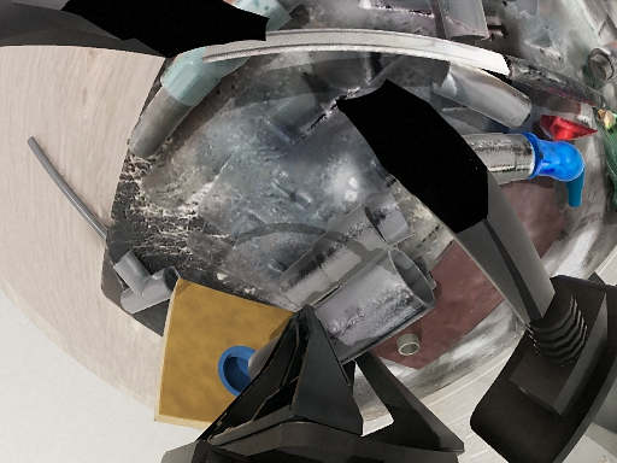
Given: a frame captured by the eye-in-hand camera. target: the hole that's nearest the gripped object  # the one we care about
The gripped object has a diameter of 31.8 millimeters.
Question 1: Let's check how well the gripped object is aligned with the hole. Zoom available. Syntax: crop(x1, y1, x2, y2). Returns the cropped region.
crop(220, 190, 460, 430)
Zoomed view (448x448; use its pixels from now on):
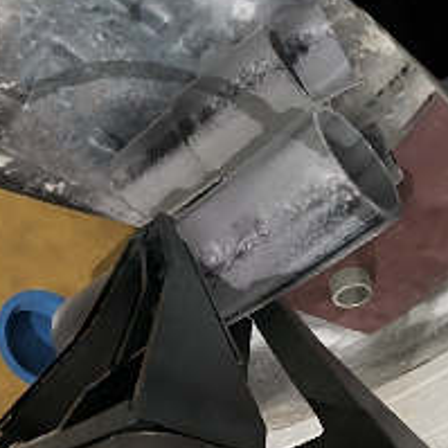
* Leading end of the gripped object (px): (93, 339)
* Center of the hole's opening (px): (48, 339)
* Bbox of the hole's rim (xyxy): [5, 298, 88, 381]
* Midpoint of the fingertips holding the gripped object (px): (200, 259)
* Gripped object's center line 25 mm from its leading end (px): (137, 313)
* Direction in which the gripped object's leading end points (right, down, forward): [-0.62, 0.65, 0.44]
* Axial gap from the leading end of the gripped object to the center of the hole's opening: 23.5 mm
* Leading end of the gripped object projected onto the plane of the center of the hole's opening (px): (63, 360)
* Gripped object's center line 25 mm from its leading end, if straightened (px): (132, 311)
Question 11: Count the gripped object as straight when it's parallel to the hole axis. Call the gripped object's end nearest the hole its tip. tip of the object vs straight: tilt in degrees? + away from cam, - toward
-2.3°
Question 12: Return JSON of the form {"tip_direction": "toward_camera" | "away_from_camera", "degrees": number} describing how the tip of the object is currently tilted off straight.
{"tip_direction": "toward_camera", "degrees": 2.3}
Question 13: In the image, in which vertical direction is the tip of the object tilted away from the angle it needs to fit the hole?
Up
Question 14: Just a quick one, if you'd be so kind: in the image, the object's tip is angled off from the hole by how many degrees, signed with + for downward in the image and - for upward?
-3.6°
